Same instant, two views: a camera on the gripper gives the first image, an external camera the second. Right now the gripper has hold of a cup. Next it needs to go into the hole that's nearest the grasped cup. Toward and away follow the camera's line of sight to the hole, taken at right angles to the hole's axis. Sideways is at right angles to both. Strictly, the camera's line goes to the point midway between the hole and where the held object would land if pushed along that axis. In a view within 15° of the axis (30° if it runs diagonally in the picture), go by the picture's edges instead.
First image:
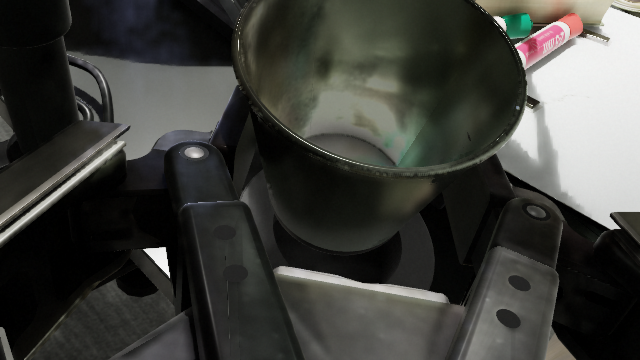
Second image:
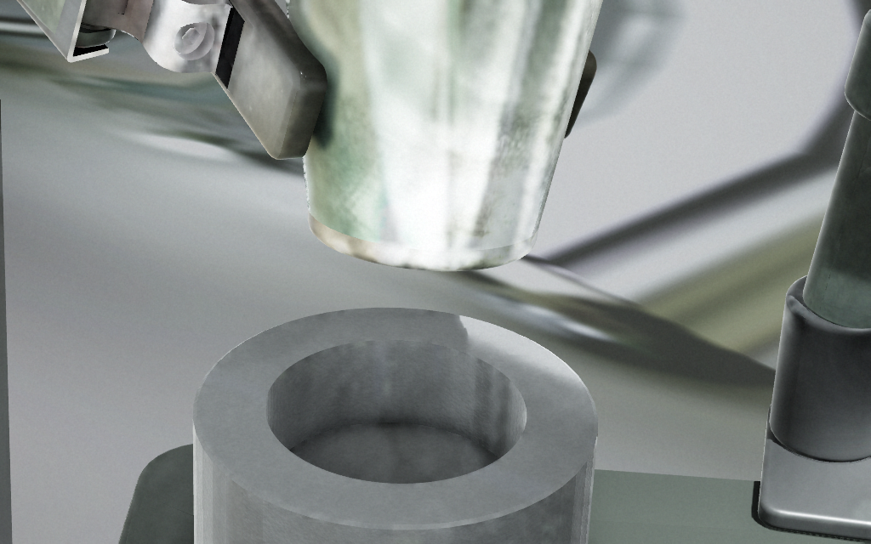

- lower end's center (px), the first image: [338, 193]
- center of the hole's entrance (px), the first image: [339, 231]
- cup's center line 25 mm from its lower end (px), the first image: [351, 149]
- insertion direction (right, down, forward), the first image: [-0.28, 0.62, 0.73]
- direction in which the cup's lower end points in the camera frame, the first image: [-0.13, 0.55, 0.83]
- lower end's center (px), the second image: [421, 236]
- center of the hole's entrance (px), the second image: [396, 408]
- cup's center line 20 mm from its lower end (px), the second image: [429, 143]
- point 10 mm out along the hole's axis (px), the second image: [397, 367]
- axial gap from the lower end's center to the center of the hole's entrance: 33 mm
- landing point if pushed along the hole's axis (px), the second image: [415, 373]
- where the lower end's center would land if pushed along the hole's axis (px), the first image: [311, 245]
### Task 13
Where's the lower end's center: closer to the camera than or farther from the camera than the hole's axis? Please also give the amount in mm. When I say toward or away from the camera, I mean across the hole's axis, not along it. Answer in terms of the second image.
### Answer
14 mm farther
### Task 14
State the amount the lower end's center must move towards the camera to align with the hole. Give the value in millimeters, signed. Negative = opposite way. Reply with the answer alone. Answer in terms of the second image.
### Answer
14
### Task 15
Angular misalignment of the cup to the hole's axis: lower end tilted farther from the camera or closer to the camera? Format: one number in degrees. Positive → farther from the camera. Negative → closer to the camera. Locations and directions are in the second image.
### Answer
-11
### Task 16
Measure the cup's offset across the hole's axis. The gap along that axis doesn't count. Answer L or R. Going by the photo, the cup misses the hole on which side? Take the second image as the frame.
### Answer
R
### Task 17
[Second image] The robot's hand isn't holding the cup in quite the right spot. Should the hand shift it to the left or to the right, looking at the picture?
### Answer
It should shift it to the left.
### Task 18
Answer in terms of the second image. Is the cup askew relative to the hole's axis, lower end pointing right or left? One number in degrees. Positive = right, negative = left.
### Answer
-2
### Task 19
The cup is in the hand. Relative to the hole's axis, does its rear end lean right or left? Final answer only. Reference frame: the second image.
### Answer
right
